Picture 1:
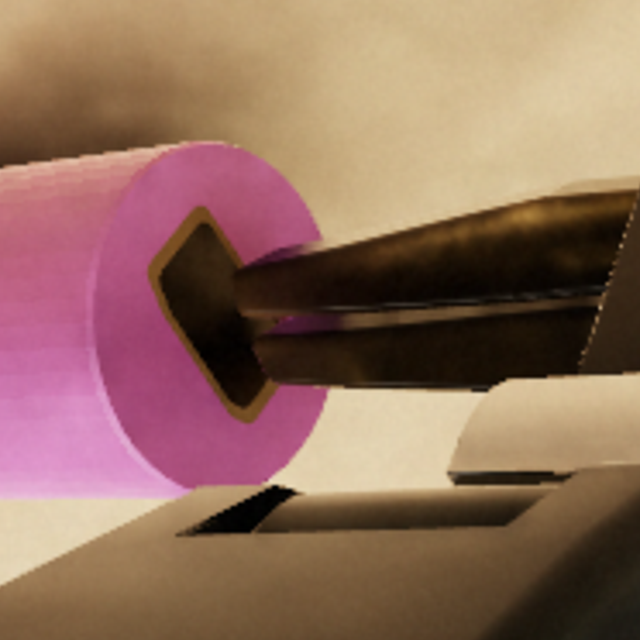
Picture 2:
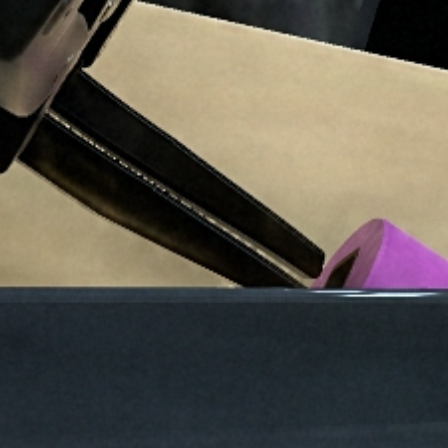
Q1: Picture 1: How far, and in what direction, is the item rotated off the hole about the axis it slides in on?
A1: 22 degrees clockwise
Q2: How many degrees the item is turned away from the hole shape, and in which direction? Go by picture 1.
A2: 22° clockwise
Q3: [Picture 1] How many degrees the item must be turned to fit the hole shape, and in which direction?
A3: 22° counterclockwise
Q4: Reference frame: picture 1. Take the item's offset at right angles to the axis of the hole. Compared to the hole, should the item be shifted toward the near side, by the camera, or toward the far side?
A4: Toward the near side, 2 mm.
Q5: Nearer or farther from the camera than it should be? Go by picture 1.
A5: farther
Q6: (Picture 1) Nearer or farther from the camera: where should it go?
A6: nearer
